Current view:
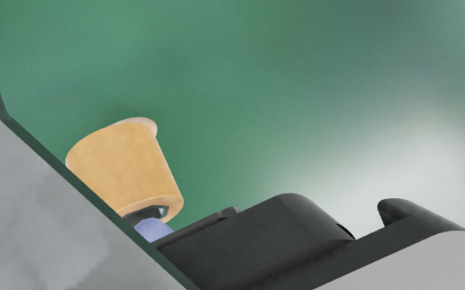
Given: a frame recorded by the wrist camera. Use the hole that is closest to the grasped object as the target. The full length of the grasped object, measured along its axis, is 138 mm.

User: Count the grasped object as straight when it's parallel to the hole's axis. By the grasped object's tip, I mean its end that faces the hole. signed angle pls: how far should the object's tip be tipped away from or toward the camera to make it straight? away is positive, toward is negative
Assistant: -13.7°
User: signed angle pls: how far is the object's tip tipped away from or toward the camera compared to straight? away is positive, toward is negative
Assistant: +13.7°
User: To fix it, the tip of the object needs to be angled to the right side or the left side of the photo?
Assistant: It needs to be angled to the left side.
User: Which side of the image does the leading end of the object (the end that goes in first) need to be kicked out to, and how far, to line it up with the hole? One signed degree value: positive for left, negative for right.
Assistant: 2.9°
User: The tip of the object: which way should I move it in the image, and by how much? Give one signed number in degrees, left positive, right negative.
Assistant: 2.9°
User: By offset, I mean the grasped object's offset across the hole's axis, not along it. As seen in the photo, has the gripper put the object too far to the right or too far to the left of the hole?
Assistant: It has put it too far to the right.
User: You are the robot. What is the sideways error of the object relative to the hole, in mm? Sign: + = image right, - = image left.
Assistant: +2.2 mm
